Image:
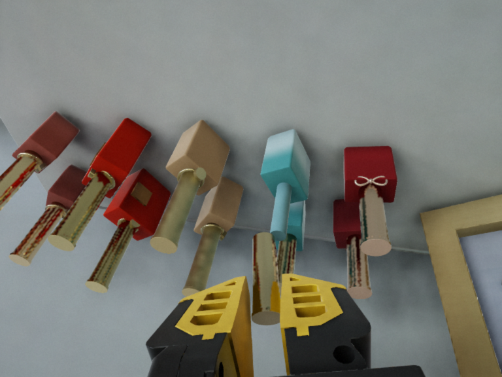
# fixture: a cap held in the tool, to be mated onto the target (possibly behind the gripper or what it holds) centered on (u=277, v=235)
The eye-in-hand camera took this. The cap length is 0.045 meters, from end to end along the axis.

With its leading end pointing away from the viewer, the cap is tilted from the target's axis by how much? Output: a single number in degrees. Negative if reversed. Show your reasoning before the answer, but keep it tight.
Leading end at (263, 239)
30 mm back along its center line: (266, 289)
If it were straight, that would be at (255, 288)
The difference has a component of 0.8 px toward the viewer
At about 0.98 px/mm, that's 0.8 / 0.98 = 0.8 mm
Its rear end leans asin(0.8 / 30) = 2° that way, so its leading end points away from the viewer
Answer: 2

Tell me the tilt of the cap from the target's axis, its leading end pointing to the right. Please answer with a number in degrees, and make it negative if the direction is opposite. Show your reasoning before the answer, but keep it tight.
Leading end at (263, 239)
30 mm back along its center line: (266, 289)
If it were straight, that would be at (255, 288)
The difference has a component of 10.6 px to the right
At about 2.05 px/mm, that's 10.6 / 2.05 = 5.2 mm
Its rear end leans asin(5.2 / 30) = 10° that way, so its leading end points to the left
Answer: -10

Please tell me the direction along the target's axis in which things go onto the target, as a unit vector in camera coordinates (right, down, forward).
[0.16, -0.71, 0.69]

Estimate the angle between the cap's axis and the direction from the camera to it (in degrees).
53

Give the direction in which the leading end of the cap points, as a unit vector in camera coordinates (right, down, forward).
[-0.01, -0.71, 0.71]

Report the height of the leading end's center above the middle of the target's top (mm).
3.1

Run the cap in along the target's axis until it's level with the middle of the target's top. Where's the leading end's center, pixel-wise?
(264, 234)
